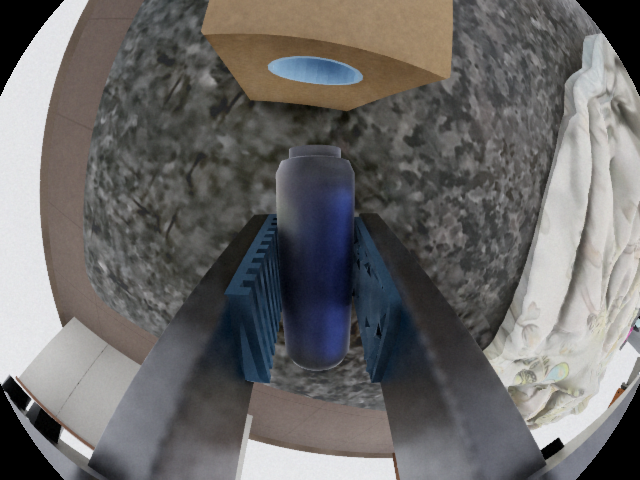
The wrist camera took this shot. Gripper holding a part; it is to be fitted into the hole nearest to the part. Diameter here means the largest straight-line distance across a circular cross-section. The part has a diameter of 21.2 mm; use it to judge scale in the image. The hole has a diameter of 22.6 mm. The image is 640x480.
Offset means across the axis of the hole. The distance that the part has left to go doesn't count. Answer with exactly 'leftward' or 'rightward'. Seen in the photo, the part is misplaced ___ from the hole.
rightward
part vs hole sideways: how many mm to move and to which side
3 mm, left
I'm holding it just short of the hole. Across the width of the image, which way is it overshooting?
To the right.
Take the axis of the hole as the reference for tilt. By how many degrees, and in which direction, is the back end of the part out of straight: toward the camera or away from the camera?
10.5°, toward the camera
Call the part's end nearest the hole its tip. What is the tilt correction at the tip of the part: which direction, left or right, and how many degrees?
Right, 7.2°
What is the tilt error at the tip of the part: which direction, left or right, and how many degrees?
Left, 7.2°
